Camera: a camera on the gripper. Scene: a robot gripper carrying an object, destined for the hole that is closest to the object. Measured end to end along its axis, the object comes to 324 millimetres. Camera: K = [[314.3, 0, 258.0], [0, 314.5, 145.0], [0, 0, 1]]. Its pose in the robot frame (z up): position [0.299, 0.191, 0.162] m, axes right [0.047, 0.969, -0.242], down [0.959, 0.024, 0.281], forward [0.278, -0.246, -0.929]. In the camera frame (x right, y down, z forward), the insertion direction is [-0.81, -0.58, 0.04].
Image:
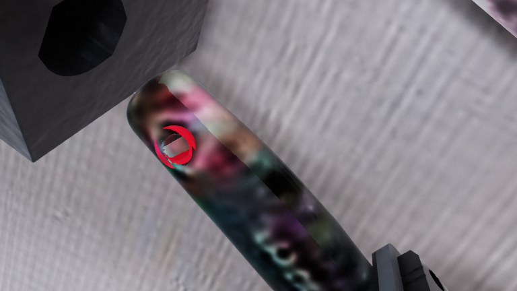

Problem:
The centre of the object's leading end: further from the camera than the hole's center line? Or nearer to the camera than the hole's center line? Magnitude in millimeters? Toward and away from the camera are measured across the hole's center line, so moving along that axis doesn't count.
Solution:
Further, 10.9 mm

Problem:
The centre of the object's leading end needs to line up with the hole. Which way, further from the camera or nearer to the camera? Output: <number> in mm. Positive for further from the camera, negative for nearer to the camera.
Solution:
-10.9

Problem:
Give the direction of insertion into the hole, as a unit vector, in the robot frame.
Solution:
[-0.58, -0.81, 0.00]
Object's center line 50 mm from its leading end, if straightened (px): [272, 179]
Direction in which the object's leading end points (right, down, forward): [-0.72, -0.69, -0.08]

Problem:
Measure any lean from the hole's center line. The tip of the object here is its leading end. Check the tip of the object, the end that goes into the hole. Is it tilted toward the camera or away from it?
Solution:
Toward the camera

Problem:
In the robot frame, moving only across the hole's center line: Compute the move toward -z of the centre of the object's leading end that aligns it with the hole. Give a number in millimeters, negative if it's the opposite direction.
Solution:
-8.7

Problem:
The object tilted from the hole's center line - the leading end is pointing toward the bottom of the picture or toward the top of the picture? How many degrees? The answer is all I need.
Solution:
Up, 8 degrees

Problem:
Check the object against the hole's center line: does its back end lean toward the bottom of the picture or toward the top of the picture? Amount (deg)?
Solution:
Down, 8 degrees
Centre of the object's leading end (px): [146, 88]
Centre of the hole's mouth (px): [87, 35]
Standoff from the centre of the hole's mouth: 18.6 mm
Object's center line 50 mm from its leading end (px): [257, 194]

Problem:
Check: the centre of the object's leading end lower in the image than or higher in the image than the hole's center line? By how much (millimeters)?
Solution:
Lower, 3.0 mm

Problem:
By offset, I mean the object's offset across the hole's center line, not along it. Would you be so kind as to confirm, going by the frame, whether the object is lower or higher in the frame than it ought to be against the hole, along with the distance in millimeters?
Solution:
Lower, 3.0 mm
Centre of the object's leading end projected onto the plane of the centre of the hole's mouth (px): [100, 56]

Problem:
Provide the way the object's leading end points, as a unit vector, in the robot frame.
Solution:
[-0.72, -0.69, 0.05]
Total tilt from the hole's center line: 11 degrees
